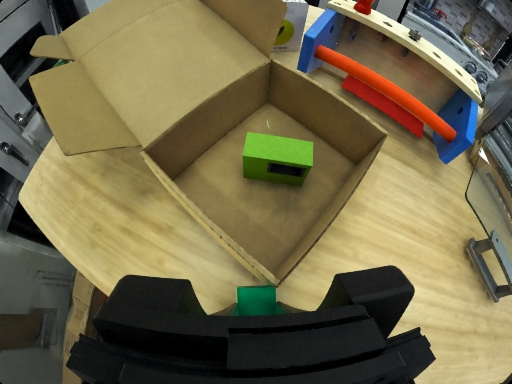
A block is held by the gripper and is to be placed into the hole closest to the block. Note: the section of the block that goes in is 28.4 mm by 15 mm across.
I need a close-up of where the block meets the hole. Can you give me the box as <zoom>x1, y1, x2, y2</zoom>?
<zoom>130, 80, 420, 370</zoom>
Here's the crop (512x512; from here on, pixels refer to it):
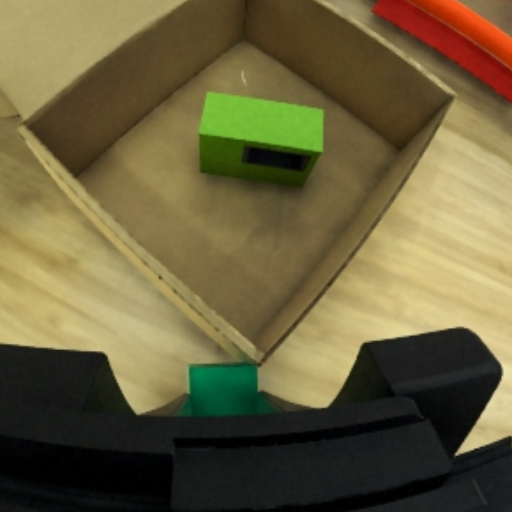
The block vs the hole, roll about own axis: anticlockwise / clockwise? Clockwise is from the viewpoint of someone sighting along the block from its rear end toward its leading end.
Clockwise
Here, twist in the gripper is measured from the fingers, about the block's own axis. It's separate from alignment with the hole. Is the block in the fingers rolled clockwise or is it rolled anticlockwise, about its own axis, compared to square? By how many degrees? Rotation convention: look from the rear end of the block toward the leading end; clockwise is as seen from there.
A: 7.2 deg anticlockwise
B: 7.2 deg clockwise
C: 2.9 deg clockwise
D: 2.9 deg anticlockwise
B
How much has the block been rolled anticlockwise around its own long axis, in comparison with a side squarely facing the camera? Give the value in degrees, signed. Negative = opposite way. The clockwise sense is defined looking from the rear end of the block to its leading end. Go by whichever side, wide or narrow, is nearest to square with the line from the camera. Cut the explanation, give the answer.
-7.8
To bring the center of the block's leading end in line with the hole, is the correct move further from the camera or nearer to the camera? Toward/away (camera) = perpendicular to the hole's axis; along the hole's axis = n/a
Further
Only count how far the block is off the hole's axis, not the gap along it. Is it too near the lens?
Yes
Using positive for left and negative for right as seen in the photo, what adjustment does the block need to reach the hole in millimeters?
-13.4 mm
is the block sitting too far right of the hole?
no
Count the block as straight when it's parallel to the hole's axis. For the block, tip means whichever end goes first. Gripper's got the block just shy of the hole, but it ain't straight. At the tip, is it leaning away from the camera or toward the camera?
Toward
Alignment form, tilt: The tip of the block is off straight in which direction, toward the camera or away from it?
The tip is off straight by 4.4° toward the camera.
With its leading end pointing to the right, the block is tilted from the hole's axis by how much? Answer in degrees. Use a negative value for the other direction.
-9.4
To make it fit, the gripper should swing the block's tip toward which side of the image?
Right
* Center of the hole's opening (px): [275, 159]
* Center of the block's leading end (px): [221, 364]
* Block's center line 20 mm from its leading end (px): [222, 409]
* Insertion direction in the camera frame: [0.14, -0.91, 0.38]
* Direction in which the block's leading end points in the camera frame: [-0.03, -0.95, 0.32]
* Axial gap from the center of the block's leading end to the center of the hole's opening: 104.8 mm
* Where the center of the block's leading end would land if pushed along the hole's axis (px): [250, 149]
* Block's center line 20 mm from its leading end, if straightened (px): [214, 409]
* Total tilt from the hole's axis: 10.4 deg
